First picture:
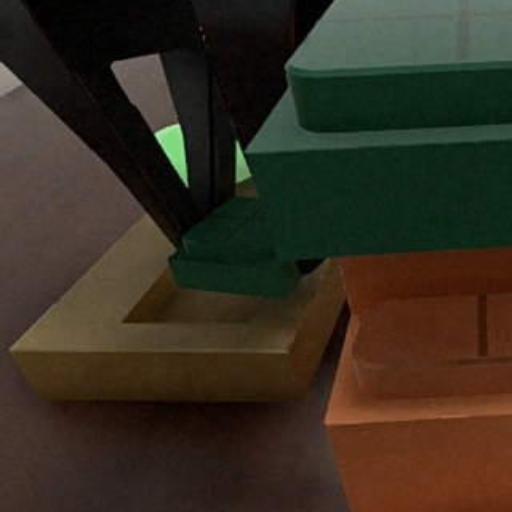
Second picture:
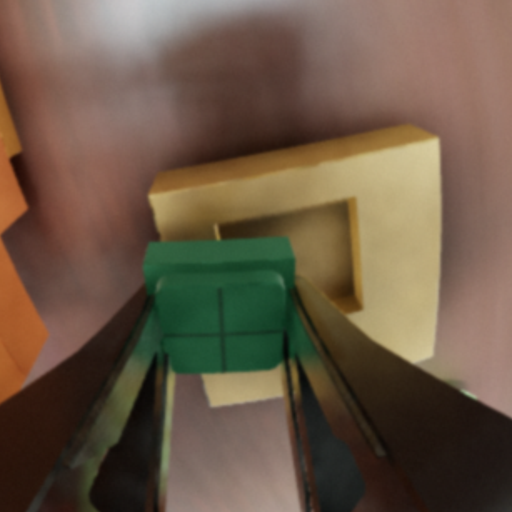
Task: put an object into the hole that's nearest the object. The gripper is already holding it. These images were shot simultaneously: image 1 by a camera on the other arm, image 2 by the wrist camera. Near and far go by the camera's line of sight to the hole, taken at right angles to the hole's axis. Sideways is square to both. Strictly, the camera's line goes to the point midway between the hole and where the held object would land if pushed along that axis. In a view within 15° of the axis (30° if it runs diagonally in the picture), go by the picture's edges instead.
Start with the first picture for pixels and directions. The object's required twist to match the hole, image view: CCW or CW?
CCW
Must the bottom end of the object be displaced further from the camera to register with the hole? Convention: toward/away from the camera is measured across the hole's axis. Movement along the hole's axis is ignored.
yes
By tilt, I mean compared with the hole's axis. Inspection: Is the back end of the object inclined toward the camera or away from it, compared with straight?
The back end is inclined 3° away from the camera.
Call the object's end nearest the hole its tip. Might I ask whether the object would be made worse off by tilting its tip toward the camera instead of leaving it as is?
Yes
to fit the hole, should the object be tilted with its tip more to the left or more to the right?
right
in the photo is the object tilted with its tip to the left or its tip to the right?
left
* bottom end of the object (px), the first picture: (260, 262)
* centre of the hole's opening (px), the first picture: (212, 282)
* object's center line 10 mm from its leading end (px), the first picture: (252, 231)
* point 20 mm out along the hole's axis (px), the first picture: (191, 227)
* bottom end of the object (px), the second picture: (221, 295)
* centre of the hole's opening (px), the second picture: (295, 272)
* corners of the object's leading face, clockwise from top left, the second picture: (148, 241), (288, 235), (284, 337), (163, 342)
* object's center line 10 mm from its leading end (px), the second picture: (222, 322)
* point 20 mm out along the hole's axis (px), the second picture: (310, 316)
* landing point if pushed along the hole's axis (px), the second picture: (220, 272)
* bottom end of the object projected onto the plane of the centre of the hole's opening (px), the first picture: (270, 291)
